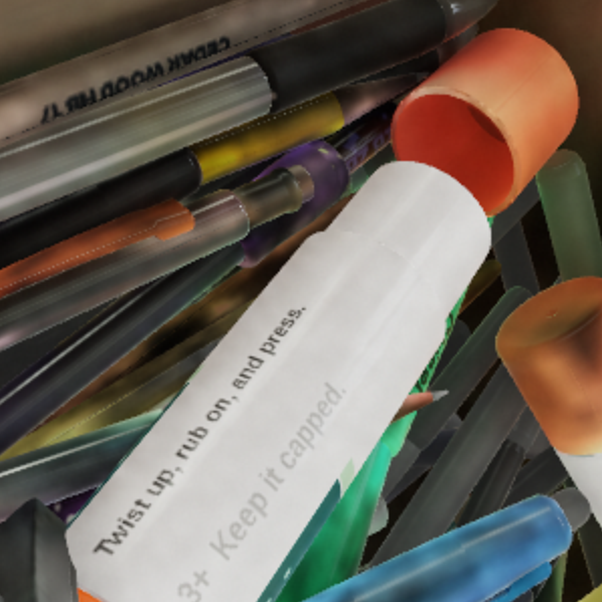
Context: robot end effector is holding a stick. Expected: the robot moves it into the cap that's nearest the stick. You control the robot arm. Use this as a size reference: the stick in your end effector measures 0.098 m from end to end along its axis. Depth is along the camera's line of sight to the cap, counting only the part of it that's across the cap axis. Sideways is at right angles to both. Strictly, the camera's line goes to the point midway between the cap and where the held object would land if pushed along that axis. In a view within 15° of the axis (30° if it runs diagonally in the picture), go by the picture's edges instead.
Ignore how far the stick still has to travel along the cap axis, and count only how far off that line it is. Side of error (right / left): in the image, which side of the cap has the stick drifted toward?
Right

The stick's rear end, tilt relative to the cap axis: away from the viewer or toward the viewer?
away

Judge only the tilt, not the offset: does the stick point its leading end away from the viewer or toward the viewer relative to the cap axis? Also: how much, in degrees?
2° toward

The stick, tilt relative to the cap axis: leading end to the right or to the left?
left

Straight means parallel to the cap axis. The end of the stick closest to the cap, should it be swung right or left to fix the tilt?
It should be swung right.
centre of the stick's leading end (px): [426, 219]
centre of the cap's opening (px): [452, 156]
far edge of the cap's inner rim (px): [420, 190]
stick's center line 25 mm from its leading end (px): [351, 321]
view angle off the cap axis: 44°
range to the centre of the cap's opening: 16.2 cm
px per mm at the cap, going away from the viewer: 4.1
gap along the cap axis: 15 mm
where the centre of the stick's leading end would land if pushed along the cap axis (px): [470, 173]
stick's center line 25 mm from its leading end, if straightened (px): [341, 309]
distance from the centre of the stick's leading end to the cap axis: 4 mm
